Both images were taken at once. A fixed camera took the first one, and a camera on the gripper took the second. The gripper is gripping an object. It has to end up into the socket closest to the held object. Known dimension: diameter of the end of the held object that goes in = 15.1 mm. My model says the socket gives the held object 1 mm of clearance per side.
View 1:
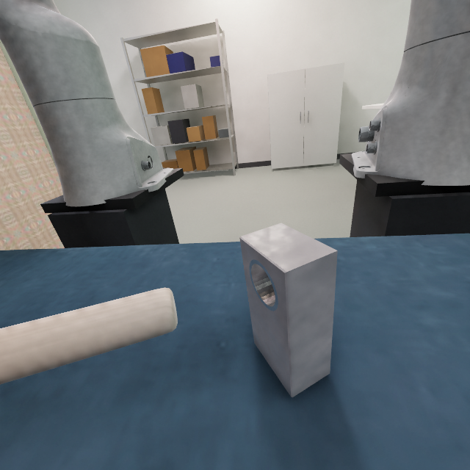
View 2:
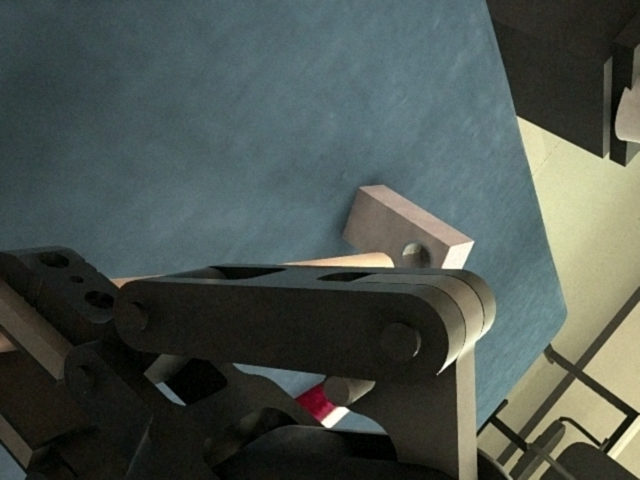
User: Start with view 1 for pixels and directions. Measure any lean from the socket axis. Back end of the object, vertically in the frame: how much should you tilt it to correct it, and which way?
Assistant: 8°, down
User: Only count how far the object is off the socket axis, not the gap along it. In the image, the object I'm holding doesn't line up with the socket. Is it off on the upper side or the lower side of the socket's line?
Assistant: upper
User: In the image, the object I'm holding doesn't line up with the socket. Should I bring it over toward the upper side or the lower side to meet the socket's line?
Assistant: lower
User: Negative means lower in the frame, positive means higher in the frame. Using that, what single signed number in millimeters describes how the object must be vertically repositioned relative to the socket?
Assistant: -4.5 mm
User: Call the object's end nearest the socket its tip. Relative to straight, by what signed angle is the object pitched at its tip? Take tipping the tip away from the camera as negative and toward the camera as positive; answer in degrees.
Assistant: +4°
